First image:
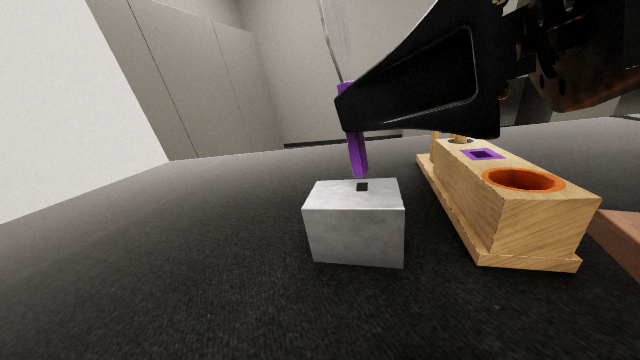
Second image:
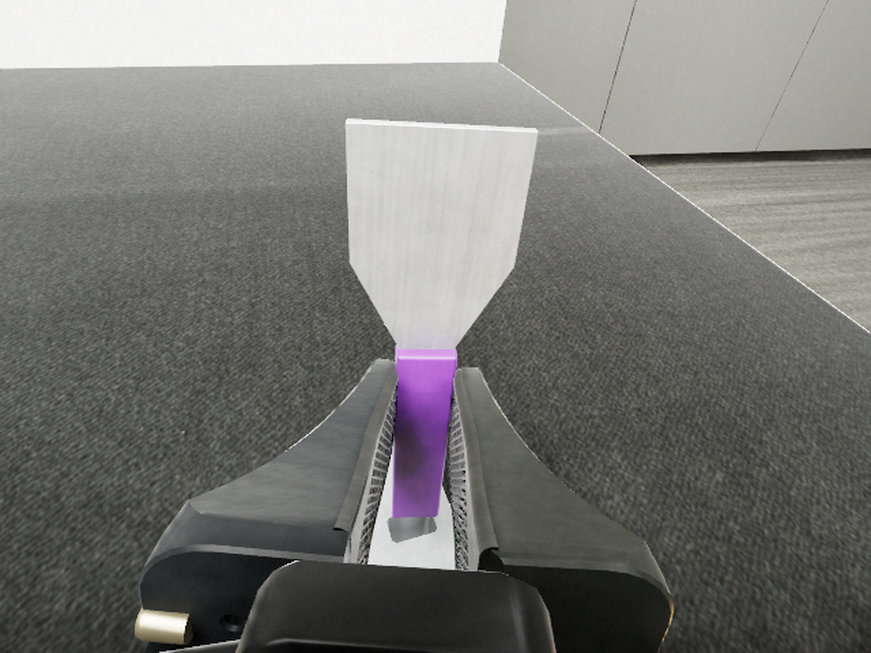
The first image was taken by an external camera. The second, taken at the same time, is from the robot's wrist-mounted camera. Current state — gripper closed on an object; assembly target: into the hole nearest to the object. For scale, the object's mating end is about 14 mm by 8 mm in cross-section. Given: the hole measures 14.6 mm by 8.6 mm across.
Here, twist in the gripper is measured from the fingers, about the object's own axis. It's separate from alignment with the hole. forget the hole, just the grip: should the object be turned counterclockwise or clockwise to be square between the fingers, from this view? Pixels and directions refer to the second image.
clockwise

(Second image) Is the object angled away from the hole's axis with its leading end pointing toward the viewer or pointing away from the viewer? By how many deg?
5° toward

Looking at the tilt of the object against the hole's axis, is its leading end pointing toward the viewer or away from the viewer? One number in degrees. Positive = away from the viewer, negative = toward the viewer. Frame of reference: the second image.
-5

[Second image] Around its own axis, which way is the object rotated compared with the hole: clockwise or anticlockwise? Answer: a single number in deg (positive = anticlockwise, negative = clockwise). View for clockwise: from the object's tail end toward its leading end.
-15

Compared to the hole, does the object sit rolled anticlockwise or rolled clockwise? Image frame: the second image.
Clockwise
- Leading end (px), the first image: (361, 173)
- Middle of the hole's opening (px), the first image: (361, 186)
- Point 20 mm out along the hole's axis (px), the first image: (359, 162)
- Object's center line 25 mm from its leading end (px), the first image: (355, 140)
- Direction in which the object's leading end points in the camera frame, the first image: [0.23, 0.90, 0.36]
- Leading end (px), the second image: (414, 507)
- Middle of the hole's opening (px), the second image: (411, 524)
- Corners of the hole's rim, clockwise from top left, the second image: (385, 518), (429, 506), (438, 531), (392, 544)
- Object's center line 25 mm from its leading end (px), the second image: (418, 452)
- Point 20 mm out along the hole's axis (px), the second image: (414, 490)
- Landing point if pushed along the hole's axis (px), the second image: (412, 525)
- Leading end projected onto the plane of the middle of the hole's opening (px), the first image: (362, 186)

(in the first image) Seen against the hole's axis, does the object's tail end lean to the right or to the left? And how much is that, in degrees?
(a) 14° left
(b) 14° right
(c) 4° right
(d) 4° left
d

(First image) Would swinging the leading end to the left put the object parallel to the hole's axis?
Yes

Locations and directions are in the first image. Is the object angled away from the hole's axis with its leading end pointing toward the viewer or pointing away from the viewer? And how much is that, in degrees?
2° toward

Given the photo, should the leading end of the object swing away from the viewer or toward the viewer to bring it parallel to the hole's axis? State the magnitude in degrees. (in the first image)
2° away
